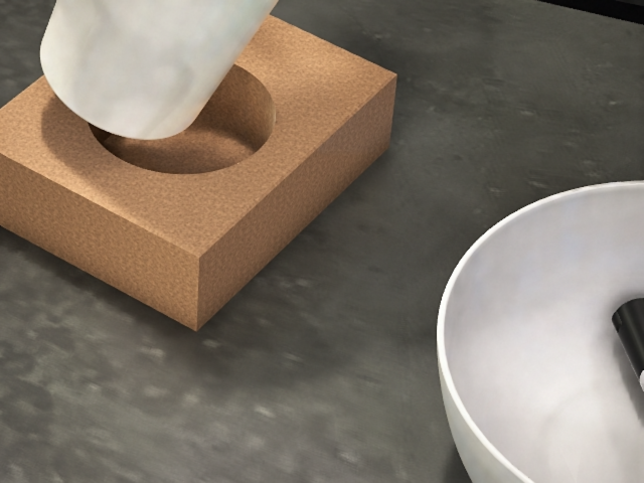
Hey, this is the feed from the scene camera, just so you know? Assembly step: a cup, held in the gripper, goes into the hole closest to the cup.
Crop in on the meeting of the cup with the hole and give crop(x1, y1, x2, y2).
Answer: crop(0, 0, 400, 400)
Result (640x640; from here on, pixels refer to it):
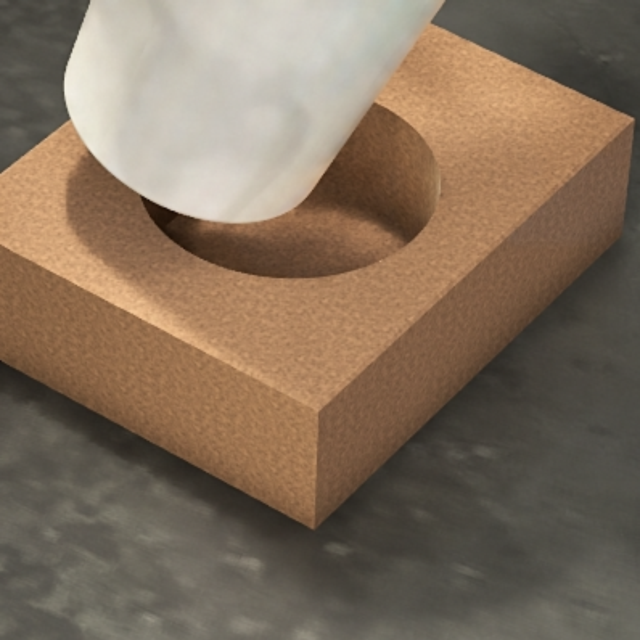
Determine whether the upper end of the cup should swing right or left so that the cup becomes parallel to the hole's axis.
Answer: left
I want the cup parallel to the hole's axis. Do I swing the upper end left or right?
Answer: left
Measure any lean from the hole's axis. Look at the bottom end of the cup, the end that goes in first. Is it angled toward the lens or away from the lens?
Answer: away
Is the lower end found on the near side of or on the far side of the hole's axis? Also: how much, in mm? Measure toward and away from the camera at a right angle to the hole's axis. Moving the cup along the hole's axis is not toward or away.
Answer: near side, 0.6 mm
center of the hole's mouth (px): (289, 178)
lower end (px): (190, 127)
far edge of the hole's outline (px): (289, 83)
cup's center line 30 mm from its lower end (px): (236, 39)
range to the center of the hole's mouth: 87.9 cm
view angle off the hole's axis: 50°
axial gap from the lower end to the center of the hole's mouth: 15.8 mm
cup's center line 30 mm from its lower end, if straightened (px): (190, 27)
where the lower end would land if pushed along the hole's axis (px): (190, 177)
